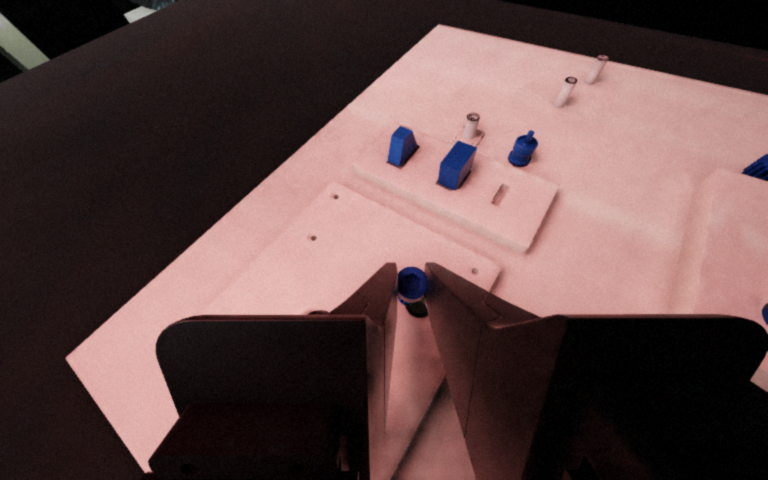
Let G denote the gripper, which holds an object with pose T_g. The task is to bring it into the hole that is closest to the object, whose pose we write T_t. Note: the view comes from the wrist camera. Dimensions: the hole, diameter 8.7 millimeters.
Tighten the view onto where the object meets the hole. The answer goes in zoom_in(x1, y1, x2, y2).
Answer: zoom_in(360, 260, 460, 360)
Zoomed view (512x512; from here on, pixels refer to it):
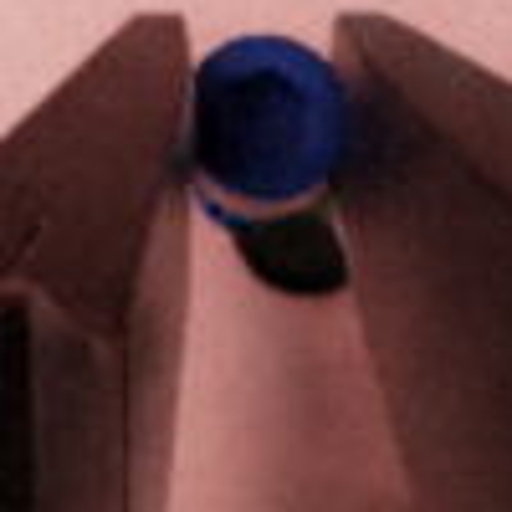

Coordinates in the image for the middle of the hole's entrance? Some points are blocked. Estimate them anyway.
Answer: (301, 225)

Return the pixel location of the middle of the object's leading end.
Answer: (237, 186)

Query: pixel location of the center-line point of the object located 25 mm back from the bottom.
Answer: (263, 123)

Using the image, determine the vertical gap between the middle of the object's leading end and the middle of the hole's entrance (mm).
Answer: 2.4 mm

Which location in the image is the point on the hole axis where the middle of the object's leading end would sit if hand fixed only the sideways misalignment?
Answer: (302, 217)

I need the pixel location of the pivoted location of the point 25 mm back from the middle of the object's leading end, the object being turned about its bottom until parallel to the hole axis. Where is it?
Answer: (235, 82)

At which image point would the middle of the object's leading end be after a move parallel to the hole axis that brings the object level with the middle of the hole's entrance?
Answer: (237, 195)

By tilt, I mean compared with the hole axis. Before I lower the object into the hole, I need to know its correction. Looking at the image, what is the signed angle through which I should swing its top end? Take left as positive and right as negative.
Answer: 5°

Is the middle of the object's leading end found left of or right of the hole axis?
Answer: left

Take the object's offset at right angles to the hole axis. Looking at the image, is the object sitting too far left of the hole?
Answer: Yes

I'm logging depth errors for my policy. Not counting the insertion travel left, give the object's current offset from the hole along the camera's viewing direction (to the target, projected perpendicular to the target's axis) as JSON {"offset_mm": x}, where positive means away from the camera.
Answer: {"offset_mm": 2.4}

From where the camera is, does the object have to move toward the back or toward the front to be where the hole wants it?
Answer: front

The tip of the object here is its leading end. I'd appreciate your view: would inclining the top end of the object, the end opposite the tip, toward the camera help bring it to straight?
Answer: No

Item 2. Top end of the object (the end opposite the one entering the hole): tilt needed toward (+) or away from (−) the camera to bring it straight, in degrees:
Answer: -7°
